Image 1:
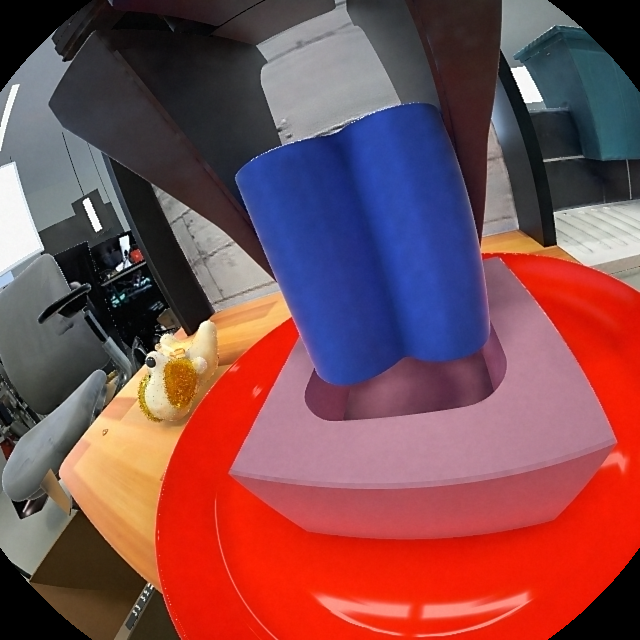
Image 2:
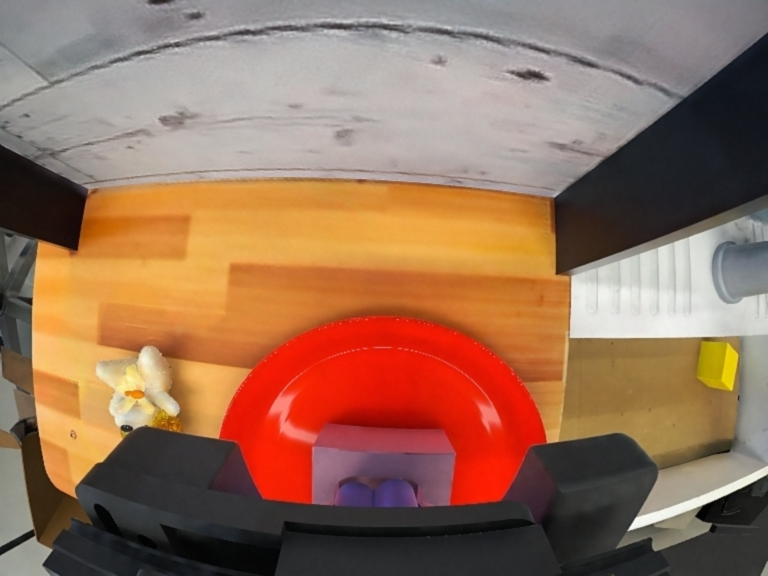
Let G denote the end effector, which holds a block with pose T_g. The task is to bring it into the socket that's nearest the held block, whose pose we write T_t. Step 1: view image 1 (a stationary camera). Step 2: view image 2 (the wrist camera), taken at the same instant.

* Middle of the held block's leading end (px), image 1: (397,326)
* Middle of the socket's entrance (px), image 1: (401,341)
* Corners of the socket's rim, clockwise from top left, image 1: (336,312), (471,281), (520,395), (291,422)
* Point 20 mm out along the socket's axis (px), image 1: (374,258)
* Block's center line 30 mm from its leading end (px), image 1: (356,192)
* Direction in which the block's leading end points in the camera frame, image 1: [0.35, 0.87, 0.35]
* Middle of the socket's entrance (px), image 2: (377,514)
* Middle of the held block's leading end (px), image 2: (377,513)
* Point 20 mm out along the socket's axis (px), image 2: (376,537)
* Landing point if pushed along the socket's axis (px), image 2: (377,510)
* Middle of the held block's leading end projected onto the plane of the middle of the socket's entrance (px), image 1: (400,335)
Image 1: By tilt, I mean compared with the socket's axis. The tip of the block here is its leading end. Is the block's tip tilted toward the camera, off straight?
Yes.
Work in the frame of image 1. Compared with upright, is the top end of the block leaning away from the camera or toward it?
away
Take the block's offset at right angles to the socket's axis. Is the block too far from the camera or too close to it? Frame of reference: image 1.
Too far from the camera, by 2.1 mm.
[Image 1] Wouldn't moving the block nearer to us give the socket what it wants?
Yes
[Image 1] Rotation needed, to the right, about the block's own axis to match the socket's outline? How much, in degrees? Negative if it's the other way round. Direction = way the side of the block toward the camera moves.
-8
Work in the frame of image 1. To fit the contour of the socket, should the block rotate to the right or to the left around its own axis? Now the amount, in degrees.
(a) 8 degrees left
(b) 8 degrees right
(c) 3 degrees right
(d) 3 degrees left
a
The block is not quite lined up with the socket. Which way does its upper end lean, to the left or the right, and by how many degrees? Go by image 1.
To the right, 2°
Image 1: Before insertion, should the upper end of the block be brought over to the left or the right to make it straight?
left
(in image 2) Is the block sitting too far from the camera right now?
No
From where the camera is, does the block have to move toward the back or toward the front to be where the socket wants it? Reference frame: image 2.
back
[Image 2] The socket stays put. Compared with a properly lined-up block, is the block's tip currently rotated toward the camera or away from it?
The tip is rotated 6° away from the camera.
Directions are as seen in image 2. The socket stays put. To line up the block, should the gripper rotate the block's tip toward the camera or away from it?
Rotate the tip 6° toward the camera.
